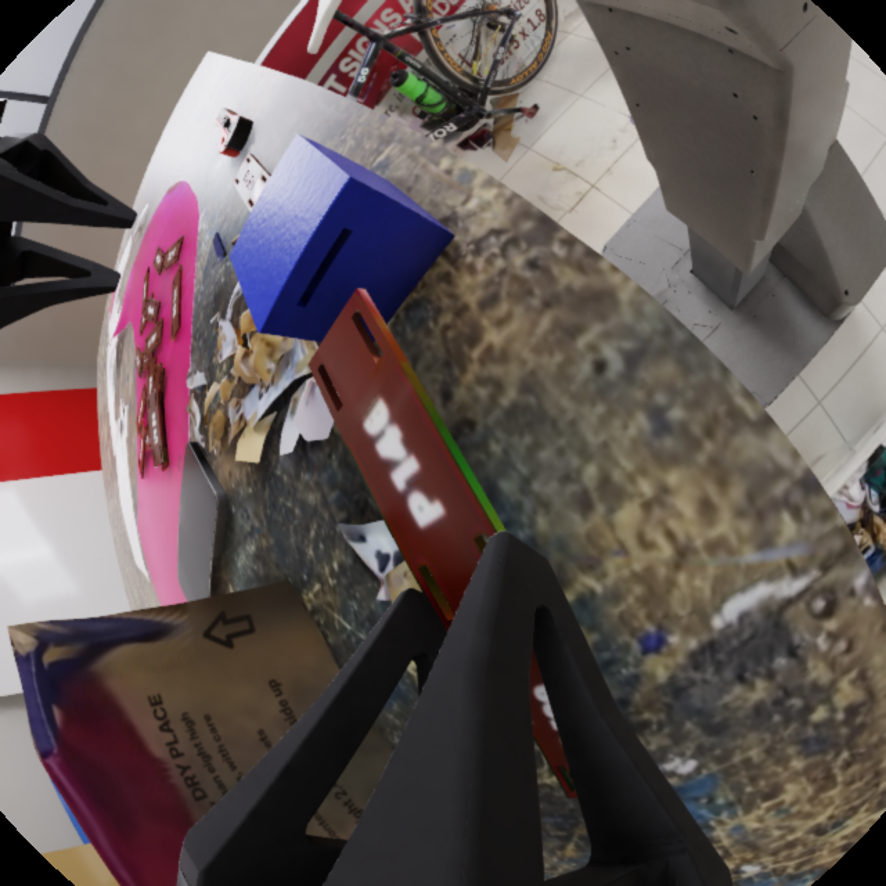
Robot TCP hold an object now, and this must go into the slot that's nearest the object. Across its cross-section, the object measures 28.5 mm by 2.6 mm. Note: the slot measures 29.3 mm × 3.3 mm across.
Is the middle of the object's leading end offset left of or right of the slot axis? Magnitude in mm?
left, 6.4 mm

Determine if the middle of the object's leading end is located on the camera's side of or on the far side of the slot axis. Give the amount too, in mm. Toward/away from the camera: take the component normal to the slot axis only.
camera's side, 2.1 mm

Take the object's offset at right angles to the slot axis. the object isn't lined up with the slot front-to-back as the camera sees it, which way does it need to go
back, away from the camera

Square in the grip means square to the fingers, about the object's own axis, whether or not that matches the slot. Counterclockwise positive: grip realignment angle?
-7°

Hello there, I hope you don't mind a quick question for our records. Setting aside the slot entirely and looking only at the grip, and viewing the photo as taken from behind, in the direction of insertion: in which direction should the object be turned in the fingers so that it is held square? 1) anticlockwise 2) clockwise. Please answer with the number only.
2

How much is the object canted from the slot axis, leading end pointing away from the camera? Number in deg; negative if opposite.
-8

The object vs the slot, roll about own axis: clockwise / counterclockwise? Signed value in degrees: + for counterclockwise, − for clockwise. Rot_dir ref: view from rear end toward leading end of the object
7

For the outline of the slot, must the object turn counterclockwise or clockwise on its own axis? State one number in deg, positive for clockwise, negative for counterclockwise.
7

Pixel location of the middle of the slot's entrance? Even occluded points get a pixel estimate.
[323, 268]

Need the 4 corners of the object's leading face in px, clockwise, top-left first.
[357, 288], [365, 289], [315, 364], [308, 364]

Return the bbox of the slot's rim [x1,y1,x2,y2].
[296, 227, 352, 307]

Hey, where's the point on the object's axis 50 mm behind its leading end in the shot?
[425, 503]

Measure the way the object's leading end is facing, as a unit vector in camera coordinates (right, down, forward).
[-0.48, -0.84, 0.23]

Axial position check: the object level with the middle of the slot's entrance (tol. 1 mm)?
no

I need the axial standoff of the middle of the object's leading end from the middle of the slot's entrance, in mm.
26.5 mm

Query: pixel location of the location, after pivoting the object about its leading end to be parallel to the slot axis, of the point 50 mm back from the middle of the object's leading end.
[434, 490]

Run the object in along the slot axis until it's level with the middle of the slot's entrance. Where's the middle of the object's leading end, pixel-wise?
[302, 276]
